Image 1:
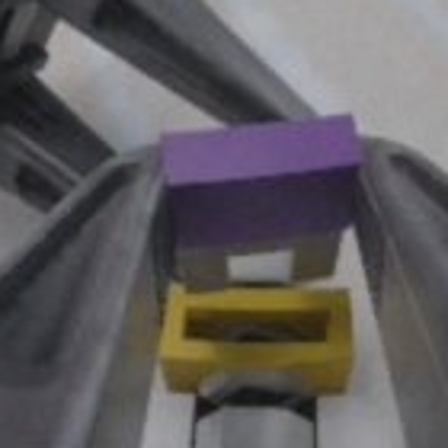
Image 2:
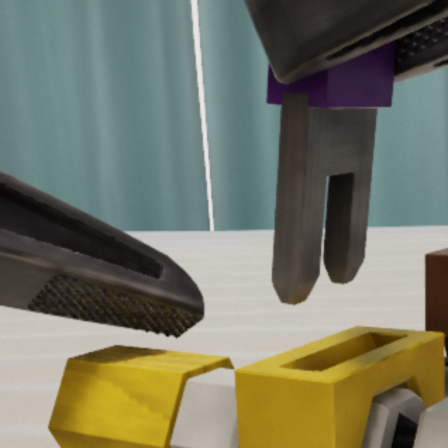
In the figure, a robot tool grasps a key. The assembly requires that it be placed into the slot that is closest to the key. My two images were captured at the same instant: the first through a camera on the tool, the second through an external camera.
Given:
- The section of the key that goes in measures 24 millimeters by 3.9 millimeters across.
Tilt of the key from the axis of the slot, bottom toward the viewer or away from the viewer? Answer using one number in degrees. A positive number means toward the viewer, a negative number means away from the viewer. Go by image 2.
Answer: -3
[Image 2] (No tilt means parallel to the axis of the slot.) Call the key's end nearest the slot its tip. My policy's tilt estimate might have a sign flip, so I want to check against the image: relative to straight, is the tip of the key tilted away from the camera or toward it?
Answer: The tip is tilted away from the camera.
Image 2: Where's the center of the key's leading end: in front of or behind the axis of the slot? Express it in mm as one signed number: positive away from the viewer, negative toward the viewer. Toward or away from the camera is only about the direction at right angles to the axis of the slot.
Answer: 2.3
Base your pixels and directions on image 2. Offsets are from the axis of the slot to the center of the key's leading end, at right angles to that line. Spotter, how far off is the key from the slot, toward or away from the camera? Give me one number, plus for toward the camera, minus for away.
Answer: -2.3 mm
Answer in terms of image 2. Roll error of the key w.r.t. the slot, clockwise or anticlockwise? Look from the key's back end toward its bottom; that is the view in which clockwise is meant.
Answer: Anticlockwise
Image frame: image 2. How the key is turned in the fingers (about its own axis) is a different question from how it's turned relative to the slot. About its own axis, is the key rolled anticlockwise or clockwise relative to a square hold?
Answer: Anticlockwise
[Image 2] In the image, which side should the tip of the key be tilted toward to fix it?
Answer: Right
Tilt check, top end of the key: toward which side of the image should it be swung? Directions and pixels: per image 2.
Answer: Left
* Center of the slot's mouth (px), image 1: [257, 325]
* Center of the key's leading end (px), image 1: [258, 283]
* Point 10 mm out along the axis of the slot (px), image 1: [257, 299]
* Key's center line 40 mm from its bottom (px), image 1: [261, 160]
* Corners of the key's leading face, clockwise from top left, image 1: [189, 283], [324, 267], [327, 281], [190, 297]
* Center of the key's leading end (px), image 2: [319, 291]
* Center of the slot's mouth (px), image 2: [347, 350]
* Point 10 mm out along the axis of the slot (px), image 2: [345, 277]
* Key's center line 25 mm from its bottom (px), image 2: [333, 102]
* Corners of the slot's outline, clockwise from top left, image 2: [278, 367], [371, 331], [409, 334], [319, 371]
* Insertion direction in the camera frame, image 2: [0.04, 0.96, 0.26]
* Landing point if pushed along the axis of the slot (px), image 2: [321, 347]
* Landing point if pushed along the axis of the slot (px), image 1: [258, 305]
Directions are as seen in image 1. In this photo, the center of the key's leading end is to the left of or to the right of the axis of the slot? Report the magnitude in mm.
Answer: Right, 0.3 mm
